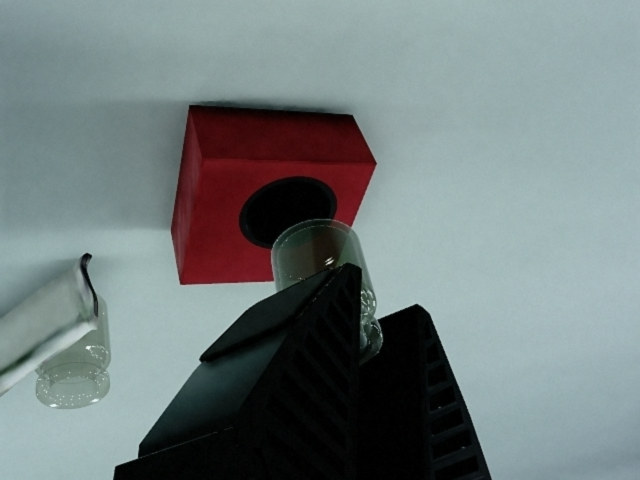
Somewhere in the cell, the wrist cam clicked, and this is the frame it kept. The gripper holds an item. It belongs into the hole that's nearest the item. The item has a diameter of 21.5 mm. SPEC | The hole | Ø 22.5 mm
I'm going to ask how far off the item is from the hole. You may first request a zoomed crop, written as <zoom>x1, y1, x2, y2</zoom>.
<zoom>180, 100, 370, 290</zoom>
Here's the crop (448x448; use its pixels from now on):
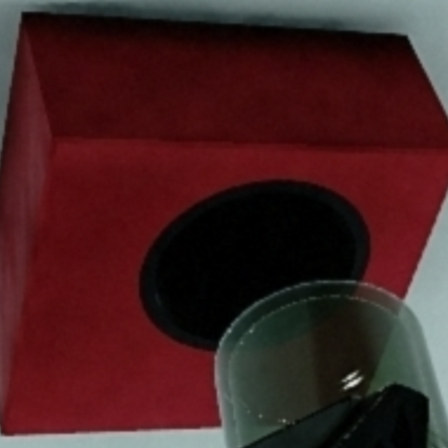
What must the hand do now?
Swing the item's back end 6° right and 4° away from the camera, pivoting on its leading end. Move the item 3 mm left and 3 mm away from the camera. Then guide it straight in.
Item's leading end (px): (319, 354)
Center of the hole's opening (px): (256, 270)
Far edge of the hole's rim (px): (279, 333)
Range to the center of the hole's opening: 17.2 cm
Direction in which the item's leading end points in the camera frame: [-0.16, -0.70, 0.69]
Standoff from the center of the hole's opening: 16 mm
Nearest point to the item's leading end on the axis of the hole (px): (294, 380)
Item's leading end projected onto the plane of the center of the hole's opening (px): (279, 245)
